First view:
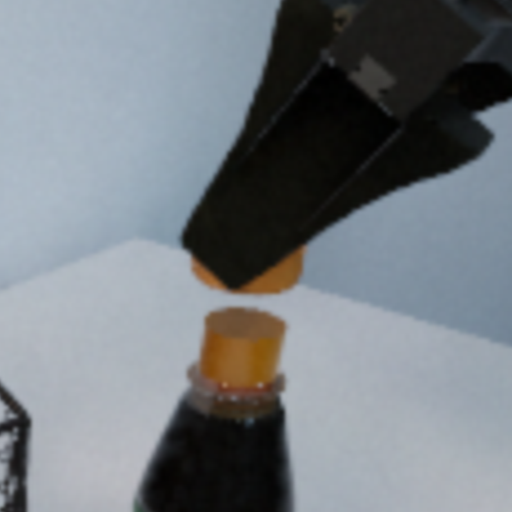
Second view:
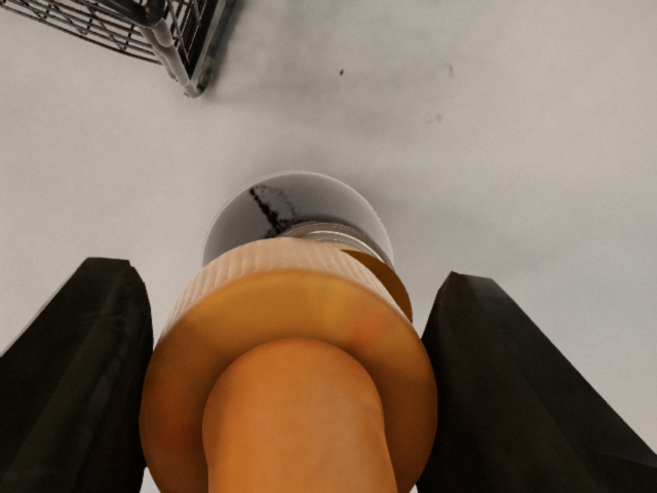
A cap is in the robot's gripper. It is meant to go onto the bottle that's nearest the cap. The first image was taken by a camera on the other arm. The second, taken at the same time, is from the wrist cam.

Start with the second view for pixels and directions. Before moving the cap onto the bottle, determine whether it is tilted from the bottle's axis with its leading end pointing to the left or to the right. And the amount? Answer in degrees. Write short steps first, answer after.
Leading end at (284, 355)
30 mm back along its center line: (301, 478)
If it were straight, that would be at (316, 465)
The difference has a component of 14.9 px to the left
At about 12.62 px/mm, that's 14.9 / 12.62 = 1.2 mm
Its back end leans asin(1.2 / 30) = 2° that way, so its leading end points to the right
=> 2 degrees right
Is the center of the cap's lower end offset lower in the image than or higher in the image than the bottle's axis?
Higher
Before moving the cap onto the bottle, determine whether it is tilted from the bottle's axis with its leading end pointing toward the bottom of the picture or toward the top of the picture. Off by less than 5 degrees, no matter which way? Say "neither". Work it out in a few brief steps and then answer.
Leading end at (284, 355)
30 mm back along its center line: (301, 478)
If it were straight, that would be at (316, 465)
The difference has a component of 12.2 px toward the bottom of the picture
At about 12.11 px/mm, that's 12.2 / 12.11 = 1.0 mm
Its back end leans asin(1.0 / 30) = 2° that way, so its leading end points toward the top of the picture
=> neither
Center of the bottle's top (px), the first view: (245, 323)
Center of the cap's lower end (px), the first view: (244, 272)
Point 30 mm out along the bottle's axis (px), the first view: (261, 229)
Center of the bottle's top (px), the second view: (341, 323)
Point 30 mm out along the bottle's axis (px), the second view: (387, 382)
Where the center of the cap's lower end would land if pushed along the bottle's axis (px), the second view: (274, 320)
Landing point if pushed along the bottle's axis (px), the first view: (233, 336)
